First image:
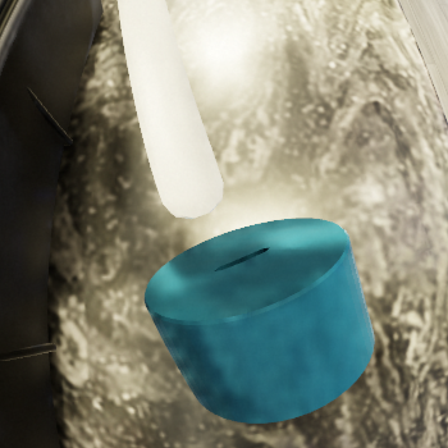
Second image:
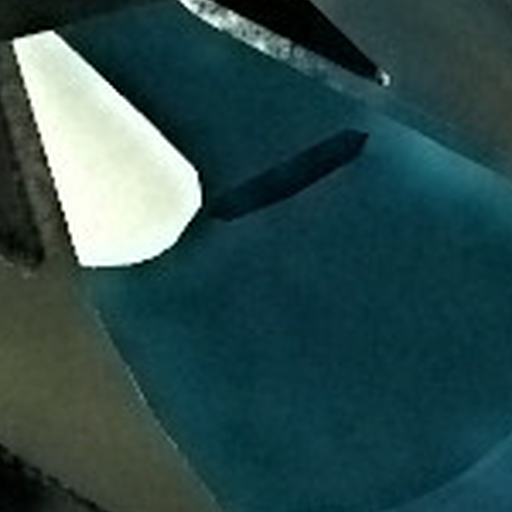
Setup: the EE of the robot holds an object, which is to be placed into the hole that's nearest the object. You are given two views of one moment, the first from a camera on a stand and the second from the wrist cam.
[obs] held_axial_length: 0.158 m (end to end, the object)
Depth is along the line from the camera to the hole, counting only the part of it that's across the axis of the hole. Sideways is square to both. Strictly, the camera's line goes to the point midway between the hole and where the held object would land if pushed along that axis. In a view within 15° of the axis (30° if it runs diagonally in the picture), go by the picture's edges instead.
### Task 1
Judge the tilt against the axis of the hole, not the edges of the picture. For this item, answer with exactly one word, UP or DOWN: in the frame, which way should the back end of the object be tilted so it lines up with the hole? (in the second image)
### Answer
DOWN
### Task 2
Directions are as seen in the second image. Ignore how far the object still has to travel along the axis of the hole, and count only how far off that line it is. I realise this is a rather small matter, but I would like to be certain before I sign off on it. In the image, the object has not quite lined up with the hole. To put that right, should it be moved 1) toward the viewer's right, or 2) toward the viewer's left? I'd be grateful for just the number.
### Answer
1
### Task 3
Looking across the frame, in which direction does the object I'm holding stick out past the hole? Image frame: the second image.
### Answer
To the left.
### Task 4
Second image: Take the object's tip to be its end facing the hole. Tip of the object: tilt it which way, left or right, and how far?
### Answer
4° to the left
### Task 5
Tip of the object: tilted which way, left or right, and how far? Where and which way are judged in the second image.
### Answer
4° to the right
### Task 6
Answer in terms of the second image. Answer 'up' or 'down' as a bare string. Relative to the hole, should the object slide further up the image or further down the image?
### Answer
up
